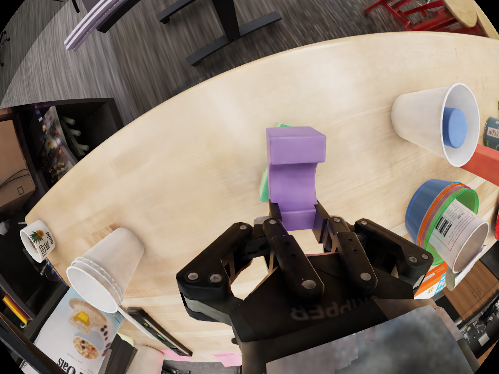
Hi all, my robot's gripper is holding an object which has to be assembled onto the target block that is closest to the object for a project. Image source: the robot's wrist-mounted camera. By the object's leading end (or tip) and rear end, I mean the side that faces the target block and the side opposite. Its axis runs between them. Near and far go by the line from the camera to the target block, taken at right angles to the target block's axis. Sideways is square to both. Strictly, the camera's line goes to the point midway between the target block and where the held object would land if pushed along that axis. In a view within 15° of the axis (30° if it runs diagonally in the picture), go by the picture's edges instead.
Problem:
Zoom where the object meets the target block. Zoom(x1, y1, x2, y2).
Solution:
zoom(230, 90, 380, 240)
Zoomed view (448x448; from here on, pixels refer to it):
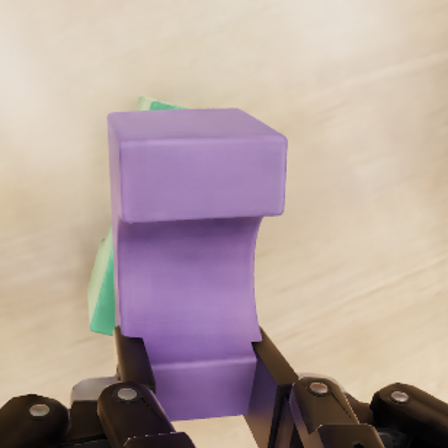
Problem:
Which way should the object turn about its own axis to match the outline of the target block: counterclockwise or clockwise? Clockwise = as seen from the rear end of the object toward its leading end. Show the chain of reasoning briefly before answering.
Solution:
Across its leading end, its midline runs from (112, 239) to (237, 233)
Matched to the target block, that would run from (114, 221) to (234, 250)
So it's rolled about 17° counterclockwise
So: Clockwise
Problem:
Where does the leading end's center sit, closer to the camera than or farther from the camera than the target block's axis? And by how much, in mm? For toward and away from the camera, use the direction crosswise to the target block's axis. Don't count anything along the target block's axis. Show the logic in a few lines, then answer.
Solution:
Leading end at (176, 236), target block at (178, 236)
Gap along the axis ≈ 4.9 mm
Pushed straight on, it lands at (173, 231)
Its miss has a component of 6.5 px closer to the camera
Scale that way ≈ 3.16 px/mm
Offset = 6.5 / 3.16 = 2.1 mm
So: Closer, 2.1 mm
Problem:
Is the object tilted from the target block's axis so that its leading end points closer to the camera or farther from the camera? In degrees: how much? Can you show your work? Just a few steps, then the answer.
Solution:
If it were straight, the object would be seen about 19° from end-on
It's seen about 23° from end-on
Its rear end leans 23 - 19 = 4° farther from the camera, so its leading end points closer to the camera
So: Closer, 4°
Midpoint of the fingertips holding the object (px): (185, 355)
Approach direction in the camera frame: [0.03, -0.36, 0.93]
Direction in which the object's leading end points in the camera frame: [0.01, -0.44, 0.90]
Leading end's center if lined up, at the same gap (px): (181, 241)
